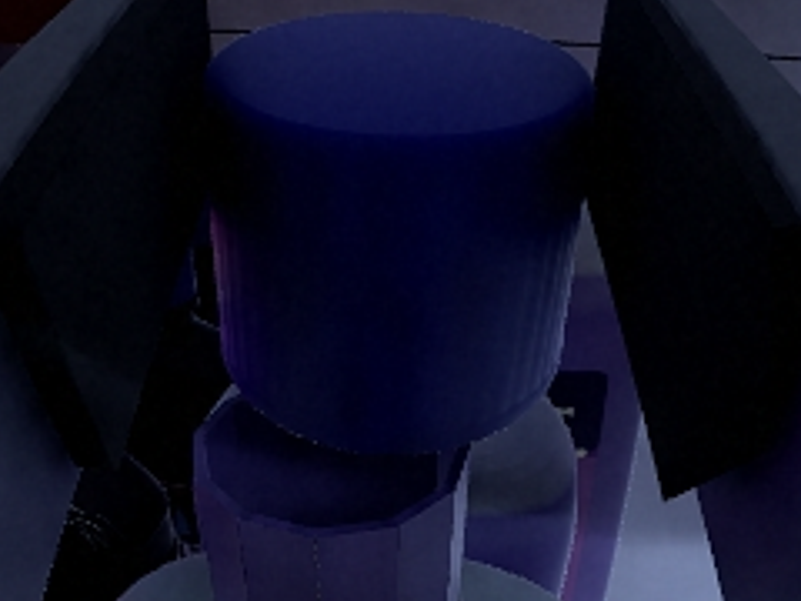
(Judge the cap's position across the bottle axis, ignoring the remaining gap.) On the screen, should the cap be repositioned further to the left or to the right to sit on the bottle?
It should be repositioned further to the left.

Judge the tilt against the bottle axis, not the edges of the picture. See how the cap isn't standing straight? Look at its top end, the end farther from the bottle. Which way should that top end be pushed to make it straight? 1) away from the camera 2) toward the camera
1

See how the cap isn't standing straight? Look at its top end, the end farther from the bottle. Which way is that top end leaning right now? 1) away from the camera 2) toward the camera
2

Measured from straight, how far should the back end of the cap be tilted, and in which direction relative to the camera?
11°, away from the camera

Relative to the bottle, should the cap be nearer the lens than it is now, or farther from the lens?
Nearer
